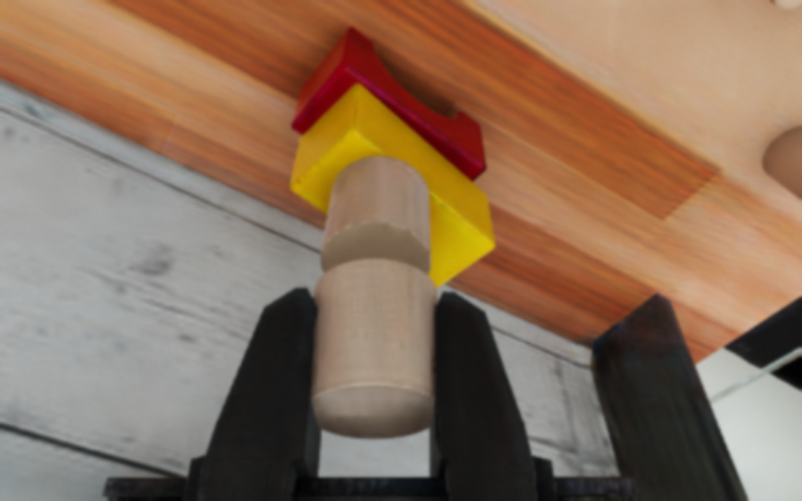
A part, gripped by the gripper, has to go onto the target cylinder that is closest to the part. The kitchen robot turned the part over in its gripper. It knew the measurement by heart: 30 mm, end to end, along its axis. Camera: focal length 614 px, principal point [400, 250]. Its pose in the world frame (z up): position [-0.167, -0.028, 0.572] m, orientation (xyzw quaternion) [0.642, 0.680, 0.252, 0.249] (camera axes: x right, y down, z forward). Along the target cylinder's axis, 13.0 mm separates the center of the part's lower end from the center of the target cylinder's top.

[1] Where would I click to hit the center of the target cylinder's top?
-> [375, 265]
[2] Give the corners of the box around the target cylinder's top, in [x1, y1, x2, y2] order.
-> [320, 221, 430, 303]
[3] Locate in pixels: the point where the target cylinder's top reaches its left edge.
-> [319, 261]
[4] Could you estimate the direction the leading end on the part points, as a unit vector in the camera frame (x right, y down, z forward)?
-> [-0.01, -0.80, 0.61]
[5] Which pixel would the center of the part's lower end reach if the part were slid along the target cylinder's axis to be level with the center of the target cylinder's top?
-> [378, 256]
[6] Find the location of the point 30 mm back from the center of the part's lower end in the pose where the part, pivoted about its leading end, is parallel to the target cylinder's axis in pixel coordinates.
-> [368, 400]
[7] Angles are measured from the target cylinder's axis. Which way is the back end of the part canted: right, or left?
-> It's canted right.
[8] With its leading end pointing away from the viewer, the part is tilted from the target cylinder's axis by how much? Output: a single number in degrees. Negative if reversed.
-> -11
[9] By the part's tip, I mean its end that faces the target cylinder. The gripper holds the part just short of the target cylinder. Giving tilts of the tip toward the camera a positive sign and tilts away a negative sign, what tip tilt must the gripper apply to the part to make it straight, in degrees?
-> -11°
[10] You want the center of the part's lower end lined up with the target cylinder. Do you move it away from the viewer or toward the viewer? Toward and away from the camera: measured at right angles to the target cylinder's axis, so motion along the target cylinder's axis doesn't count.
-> Away
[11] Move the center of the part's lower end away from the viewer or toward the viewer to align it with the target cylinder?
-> Away
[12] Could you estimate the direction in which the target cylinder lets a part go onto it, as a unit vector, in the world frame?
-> [0.00, 0.00, -1.00]
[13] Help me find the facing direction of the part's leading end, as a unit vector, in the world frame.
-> [-0.19, -0.04, -0.98]
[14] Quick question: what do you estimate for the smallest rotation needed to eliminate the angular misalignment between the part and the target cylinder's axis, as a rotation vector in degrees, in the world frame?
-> [2, -11, 0]
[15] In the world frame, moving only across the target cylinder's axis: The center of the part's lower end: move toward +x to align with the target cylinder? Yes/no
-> Yes
